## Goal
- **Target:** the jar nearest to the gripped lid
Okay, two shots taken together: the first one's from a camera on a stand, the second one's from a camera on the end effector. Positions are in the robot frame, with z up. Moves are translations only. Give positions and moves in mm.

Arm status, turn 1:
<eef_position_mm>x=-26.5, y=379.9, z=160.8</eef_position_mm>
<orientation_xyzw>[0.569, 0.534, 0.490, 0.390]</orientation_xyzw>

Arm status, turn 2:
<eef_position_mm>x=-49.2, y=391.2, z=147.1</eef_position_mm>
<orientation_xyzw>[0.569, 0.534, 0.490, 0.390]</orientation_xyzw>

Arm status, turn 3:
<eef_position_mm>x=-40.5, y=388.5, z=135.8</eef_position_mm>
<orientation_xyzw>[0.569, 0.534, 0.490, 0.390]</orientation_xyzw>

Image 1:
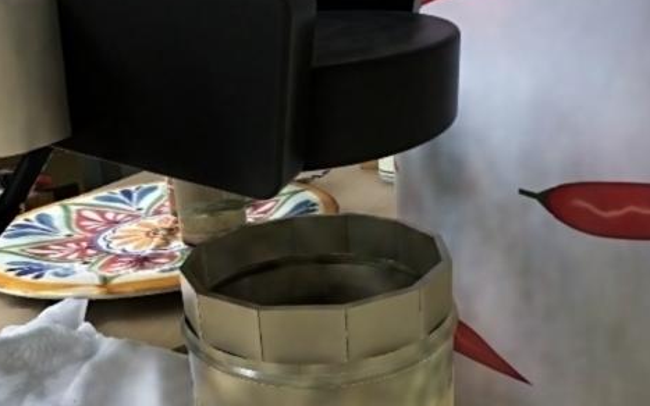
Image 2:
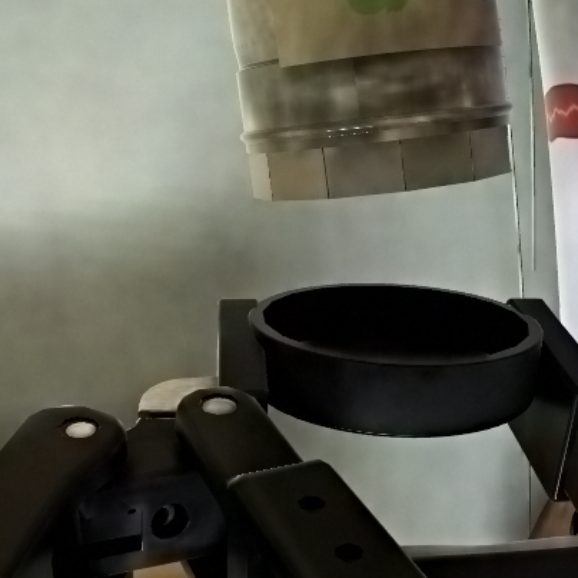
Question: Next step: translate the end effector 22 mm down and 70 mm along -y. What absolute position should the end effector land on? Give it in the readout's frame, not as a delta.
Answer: x=-40.5, y=318.5, z=113.8
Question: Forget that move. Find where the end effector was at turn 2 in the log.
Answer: x=-49.2, y=391.2, z=147.1
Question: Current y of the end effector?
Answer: 388.5 mm
